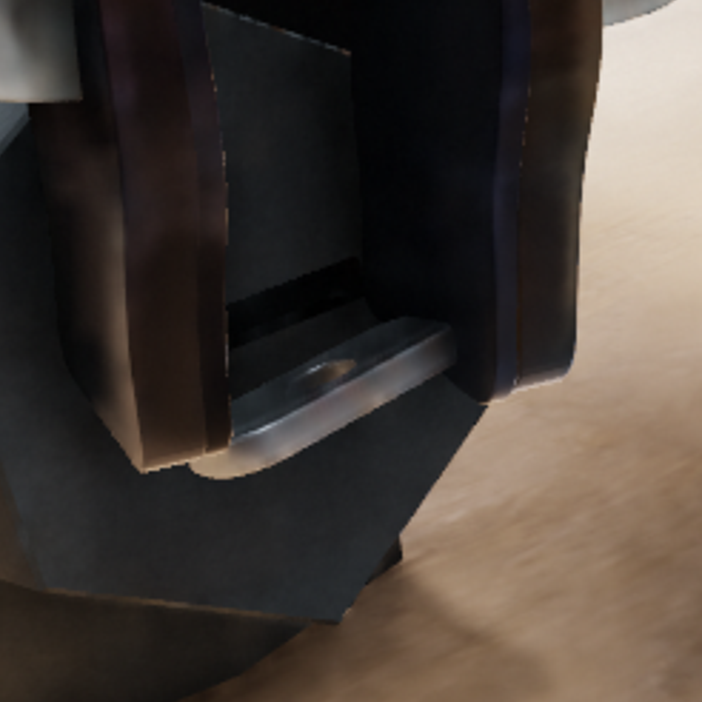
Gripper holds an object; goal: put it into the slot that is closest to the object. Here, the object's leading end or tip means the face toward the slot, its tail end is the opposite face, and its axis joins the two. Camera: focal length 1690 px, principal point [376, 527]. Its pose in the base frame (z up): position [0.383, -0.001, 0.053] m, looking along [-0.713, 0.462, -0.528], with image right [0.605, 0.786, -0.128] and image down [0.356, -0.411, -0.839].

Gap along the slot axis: 0.98 cm
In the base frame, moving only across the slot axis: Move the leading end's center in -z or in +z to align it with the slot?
+z
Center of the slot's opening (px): [246, 320]
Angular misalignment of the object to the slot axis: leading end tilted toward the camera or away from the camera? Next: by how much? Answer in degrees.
Toward, 1°
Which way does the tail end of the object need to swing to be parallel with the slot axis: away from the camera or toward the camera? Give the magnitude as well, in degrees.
Toward, 1°
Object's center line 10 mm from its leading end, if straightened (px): [362, 391]
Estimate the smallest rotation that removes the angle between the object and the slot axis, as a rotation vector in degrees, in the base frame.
[0, -1, 0]
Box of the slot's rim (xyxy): [111, 254, 369, 392]
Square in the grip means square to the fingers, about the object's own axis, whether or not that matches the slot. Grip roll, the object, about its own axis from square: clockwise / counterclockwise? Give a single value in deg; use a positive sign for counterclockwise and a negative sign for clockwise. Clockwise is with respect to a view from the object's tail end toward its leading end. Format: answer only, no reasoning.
13
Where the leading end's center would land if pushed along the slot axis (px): [231, 385]
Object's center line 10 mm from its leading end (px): [363, 395]
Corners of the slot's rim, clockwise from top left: [111, 349], [357, 254], [369, 294], [125, 392]
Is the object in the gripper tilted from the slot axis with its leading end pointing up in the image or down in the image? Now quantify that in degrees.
Up, 1°
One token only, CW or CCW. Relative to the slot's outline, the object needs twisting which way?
CW
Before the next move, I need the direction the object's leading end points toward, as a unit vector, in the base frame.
[-0.96, -0.01, -0.27]
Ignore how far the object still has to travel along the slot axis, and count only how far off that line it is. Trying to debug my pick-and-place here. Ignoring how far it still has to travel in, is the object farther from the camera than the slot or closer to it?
Closer
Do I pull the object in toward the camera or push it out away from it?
Push it out away from the camera, 1.3 mm.
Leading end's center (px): [292, 388]
